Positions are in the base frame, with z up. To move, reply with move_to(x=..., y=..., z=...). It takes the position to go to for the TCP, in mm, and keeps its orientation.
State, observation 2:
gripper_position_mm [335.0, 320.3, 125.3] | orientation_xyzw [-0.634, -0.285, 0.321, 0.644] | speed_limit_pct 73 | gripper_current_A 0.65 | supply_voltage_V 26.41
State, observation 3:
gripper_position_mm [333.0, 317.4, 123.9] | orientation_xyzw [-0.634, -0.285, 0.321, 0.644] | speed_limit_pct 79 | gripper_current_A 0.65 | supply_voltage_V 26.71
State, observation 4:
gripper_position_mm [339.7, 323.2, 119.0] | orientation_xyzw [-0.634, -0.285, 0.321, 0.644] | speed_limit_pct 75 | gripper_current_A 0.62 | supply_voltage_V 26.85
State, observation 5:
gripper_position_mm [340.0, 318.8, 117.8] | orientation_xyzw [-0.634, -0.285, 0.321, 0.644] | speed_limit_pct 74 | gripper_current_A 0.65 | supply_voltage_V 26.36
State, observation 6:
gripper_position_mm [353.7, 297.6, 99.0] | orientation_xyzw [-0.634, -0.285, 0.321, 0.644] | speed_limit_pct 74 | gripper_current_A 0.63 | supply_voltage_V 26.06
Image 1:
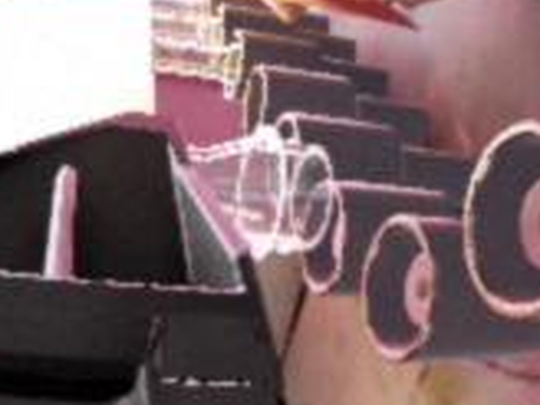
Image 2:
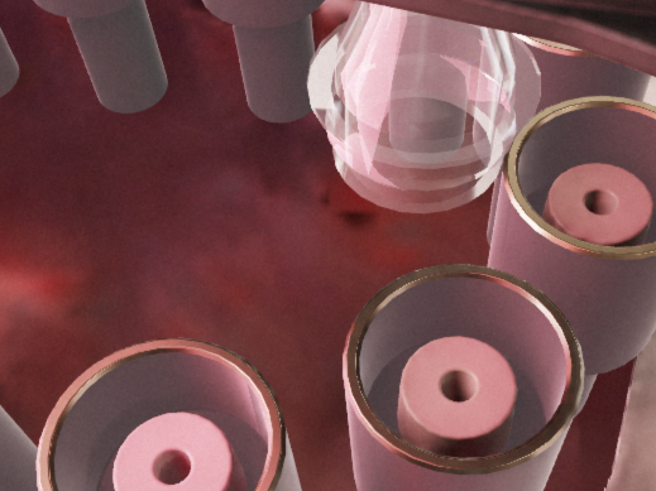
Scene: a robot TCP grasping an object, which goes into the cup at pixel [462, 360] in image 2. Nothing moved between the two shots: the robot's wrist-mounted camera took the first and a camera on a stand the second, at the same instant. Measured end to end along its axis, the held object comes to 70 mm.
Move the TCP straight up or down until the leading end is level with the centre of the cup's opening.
move_to(x=353.7, y=297.6, z=71.4)

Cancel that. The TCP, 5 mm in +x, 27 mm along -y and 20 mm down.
move_to(x=358.7, y=270.6, z=79.0)
